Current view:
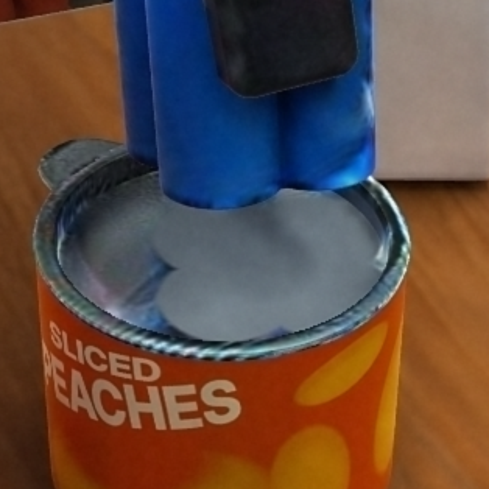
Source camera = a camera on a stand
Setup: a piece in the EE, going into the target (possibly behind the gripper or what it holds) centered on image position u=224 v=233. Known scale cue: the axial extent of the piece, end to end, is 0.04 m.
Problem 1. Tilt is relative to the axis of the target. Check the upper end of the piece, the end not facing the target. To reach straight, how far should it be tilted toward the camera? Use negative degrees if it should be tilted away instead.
11°
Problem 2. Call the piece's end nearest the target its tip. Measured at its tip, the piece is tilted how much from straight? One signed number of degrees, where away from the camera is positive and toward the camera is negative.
-11°
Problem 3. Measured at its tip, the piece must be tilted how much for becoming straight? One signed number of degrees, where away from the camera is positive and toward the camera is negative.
+11°
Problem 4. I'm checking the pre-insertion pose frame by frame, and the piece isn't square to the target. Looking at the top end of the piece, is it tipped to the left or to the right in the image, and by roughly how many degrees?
To the left, about 4°
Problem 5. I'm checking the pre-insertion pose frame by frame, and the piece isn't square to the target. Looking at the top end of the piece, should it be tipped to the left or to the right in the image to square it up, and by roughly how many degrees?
To the right, about 4°
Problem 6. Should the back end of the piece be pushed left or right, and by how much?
Right, 4°
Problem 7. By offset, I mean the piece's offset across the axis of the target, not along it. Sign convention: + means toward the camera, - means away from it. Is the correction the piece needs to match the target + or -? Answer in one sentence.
The correction is +.
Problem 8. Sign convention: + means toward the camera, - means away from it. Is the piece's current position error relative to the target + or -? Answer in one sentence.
The error is -.
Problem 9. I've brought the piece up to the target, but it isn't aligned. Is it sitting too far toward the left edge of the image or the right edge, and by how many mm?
The right edge, 4.3 mm
